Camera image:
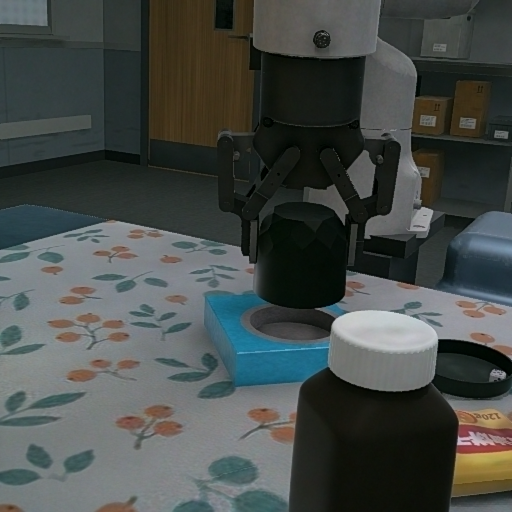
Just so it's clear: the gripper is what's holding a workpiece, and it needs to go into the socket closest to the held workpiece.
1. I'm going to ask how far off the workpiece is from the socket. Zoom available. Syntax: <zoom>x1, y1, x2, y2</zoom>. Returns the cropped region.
<zoom>170, 130, 400, 360</zoom>
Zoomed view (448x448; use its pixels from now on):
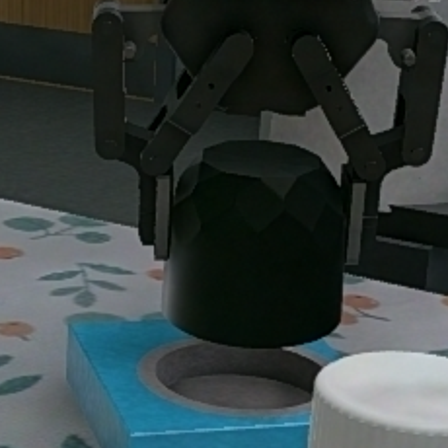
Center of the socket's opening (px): [242, 373]
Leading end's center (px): [251, 308]
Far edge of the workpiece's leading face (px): [253, 273]
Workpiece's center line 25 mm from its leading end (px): [254, 254]
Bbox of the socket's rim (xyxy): [154, 342, 329, 409]
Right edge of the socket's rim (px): [330, 380]
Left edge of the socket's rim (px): [154, 367]
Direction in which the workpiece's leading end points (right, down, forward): [-0.04, 0.93, 0.37]
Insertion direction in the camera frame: [-0.05, 0.95, 0.29]
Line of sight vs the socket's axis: 67.9°
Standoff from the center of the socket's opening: 35 mm
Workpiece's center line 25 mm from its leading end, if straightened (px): [255, 252]
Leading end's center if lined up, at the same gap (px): [247, 297]
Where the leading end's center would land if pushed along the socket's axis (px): [245, 386]
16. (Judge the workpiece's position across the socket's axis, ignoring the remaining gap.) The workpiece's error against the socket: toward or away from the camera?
Toward
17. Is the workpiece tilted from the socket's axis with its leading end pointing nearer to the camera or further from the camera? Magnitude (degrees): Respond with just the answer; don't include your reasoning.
5.0° further
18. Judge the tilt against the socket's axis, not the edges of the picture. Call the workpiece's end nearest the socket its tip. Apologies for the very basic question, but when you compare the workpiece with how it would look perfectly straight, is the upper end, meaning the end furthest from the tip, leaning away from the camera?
No
